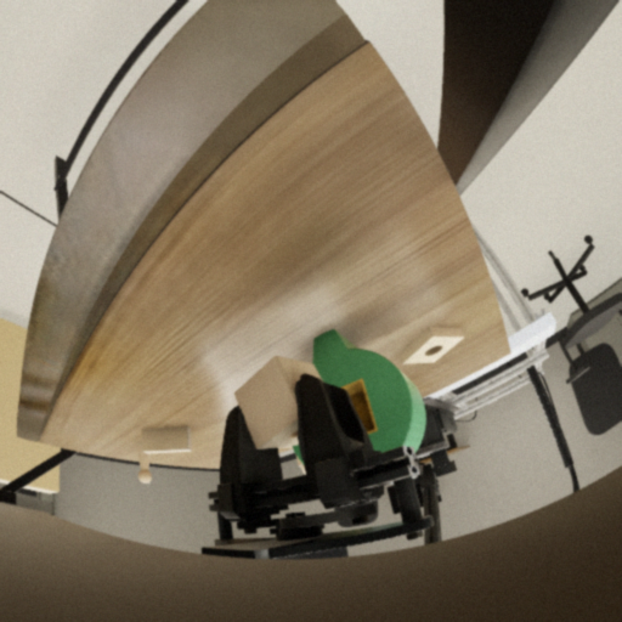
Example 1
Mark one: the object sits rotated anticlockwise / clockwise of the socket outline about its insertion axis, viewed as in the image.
anticlockwise
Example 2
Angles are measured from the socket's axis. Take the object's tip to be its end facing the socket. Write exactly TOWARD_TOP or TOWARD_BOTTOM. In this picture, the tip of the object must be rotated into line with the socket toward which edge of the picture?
TOWARD_BOTTOM
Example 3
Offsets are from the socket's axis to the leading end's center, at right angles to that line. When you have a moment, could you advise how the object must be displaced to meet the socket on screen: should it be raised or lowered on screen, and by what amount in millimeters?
Raised, 1.8 mm
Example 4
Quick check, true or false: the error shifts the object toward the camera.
False
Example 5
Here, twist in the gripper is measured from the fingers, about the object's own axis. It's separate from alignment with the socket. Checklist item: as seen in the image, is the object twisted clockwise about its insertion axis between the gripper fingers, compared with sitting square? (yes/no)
No
